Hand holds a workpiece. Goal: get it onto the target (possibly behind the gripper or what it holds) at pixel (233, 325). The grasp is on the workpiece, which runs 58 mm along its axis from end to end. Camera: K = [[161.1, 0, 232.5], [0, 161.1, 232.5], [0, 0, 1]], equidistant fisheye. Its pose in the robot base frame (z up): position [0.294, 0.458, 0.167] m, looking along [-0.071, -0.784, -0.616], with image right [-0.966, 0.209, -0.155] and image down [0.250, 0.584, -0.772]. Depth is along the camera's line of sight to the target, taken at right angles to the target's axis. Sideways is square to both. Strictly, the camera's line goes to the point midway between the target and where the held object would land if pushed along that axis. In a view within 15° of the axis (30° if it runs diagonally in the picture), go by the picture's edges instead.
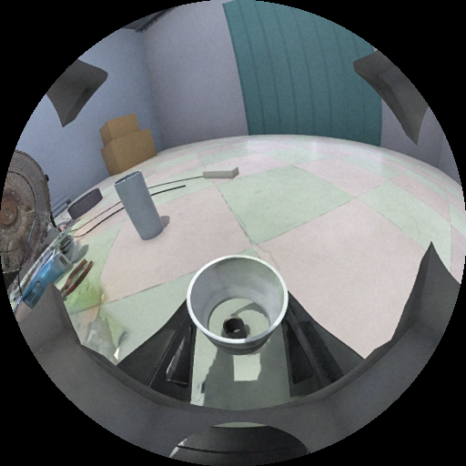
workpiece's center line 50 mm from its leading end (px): (237, 299)
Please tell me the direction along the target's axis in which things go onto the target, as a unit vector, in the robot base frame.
[0.00, 0.00, -1.00]
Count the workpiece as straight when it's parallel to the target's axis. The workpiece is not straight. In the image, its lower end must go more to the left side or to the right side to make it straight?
right
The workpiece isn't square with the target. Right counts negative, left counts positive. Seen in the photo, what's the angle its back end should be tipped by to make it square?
5°
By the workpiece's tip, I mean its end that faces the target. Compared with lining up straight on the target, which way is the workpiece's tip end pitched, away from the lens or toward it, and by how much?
Away from the lens, 4°
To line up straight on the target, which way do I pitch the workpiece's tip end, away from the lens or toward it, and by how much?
Toward the lens, 4°
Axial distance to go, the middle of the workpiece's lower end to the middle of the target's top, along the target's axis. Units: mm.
Hard to tell at this size: roughly 0 to 11 mm. A closer look would settle it.
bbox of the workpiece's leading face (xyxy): [206, 296, 271, 355]
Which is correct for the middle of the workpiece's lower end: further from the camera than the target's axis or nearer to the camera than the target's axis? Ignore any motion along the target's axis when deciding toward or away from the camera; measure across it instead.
nearer
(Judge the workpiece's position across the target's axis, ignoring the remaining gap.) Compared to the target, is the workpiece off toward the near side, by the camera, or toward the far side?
Toward the near side, 3 mm.
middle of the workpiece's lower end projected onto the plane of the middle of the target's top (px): (239, 325)
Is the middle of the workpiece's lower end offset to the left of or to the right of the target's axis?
right
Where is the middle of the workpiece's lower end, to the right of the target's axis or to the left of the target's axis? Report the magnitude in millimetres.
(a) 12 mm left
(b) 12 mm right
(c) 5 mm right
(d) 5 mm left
c
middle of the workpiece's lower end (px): (238, 324)
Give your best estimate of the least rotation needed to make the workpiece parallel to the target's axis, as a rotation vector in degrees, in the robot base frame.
[3, 6, 0]
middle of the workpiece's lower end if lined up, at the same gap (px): (232, 324)
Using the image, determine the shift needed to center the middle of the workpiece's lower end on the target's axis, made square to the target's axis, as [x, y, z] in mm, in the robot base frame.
[4.9, -1.8, 0.0]
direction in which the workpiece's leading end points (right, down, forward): [0.05, 0.76, 0.65]
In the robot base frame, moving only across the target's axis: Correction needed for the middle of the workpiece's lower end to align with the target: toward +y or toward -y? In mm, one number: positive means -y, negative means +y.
2
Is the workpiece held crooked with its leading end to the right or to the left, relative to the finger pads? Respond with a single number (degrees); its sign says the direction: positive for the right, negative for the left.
0
